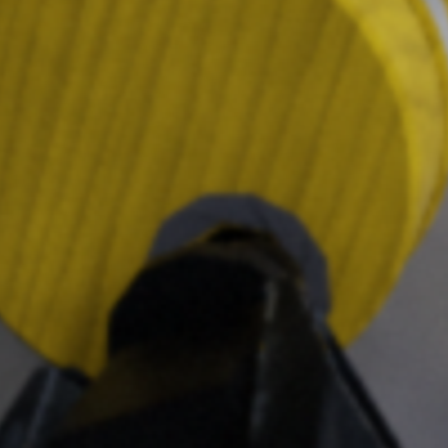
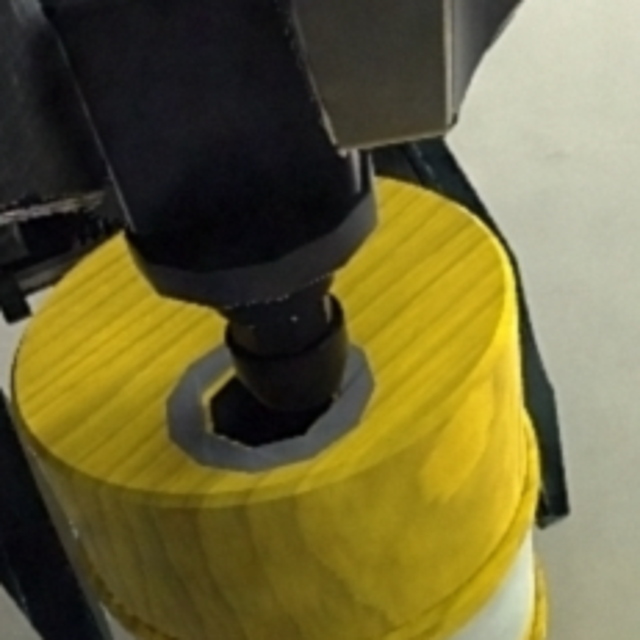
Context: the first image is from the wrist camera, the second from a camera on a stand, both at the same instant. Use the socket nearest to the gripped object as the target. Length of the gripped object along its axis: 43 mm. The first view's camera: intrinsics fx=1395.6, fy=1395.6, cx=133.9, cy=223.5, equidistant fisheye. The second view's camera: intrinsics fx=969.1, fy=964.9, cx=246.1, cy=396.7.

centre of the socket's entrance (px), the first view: [236, 284]
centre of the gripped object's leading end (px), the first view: [262, 278]
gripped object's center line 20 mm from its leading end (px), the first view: [218, 347]
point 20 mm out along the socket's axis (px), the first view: [189, 349]
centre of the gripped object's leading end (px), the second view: [299, 379]
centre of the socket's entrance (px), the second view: [268, 393]
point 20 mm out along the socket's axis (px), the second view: [219, 236]
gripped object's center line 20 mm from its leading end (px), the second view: [253, 220]
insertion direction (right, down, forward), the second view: [0.24, 0.72, 0.65]
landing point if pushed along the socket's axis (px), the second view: [302, 389]
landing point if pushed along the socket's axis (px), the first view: [264, 274]

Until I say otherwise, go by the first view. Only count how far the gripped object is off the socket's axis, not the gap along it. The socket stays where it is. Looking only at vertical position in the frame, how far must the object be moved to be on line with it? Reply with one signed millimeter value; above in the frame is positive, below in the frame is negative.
-2 mm

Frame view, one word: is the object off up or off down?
up

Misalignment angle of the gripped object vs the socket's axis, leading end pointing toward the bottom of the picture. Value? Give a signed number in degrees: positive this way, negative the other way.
-1

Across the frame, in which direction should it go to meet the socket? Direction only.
left

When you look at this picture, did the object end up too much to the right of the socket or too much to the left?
right
